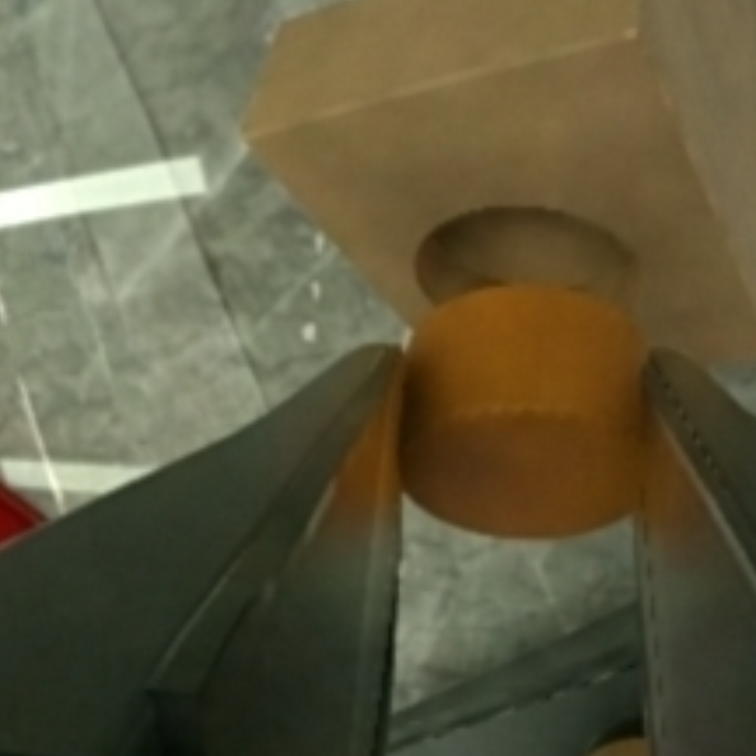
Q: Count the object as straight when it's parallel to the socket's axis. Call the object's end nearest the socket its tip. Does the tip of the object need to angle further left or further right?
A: Further right

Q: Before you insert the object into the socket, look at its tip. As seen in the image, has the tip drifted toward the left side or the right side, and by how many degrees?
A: The left side, 4 degrees

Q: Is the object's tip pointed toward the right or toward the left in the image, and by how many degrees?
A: Toward the left, 4°

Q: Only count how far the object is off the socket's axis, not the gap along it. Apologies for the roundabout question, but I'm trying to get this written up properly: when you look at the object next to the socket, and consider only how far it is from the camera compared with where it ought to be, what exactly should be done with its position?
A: Move it farther from the camera

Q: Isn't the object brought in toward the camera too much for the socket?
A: Yes

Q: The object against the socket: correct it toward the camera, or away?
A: away

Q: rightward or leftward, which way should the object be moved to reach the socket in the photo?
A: leftward

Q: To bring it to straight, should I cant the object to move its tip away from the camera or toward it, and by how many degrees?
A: Tip toward the camera, 6°

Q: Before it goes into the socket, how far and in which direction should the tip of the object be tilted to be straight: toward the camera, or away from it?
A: 6° toward the camera
